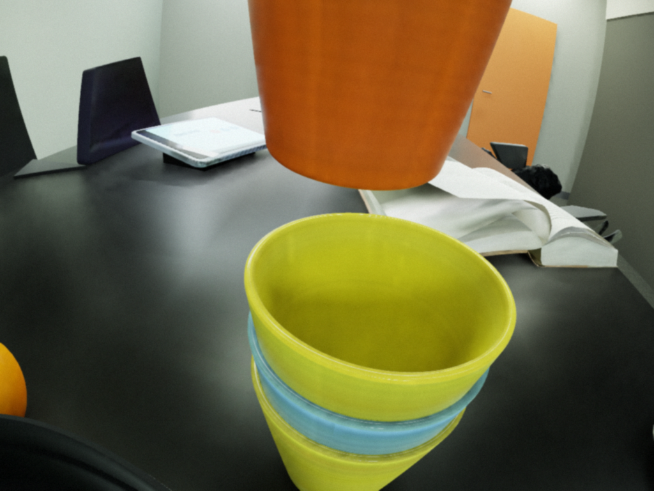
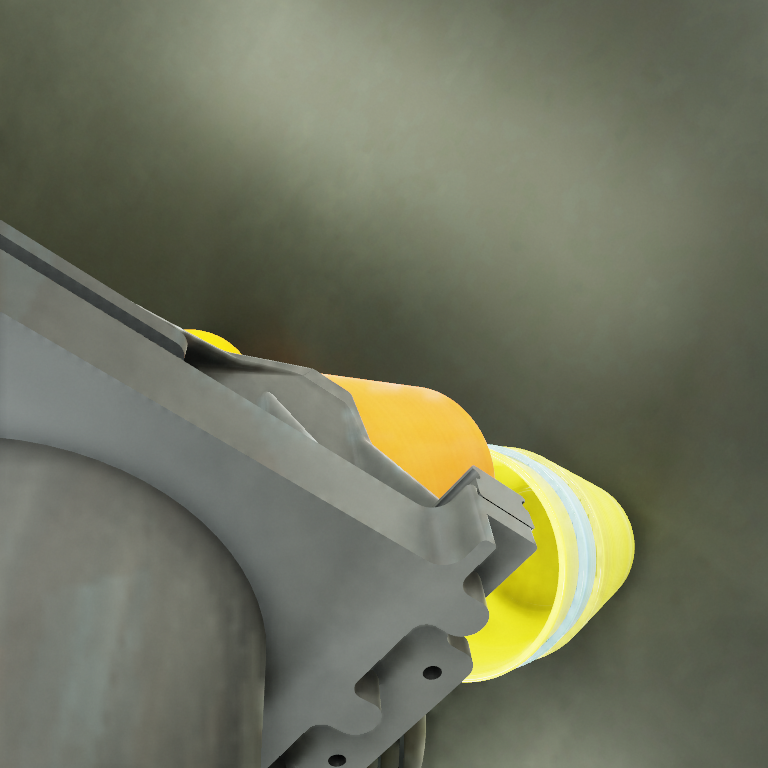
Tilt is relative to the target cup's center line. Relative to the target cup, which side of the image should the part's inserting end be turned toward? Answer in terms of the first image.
Right
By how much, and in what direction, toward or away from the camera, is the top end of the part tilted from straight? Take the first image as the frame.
11° toward the camera
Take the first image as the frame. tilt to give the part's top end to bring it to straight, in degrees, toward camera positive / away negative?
-11°
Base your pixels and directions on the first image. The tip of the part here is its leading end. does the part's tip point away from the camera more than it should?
yes
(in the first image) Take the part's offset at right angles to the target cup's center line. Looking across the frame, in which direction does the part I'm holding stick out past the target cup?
To the left.
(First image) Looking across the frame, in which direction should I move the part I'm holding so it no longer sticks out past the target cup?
To the right.
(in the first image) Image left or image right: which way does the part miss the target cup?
Image left
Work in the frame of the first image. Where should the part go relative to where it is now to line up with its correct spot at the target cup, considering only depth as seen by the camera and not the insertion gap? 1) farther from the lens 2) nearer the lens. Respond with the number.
2
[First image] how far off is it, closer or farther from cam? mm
farther, 23.3 mm
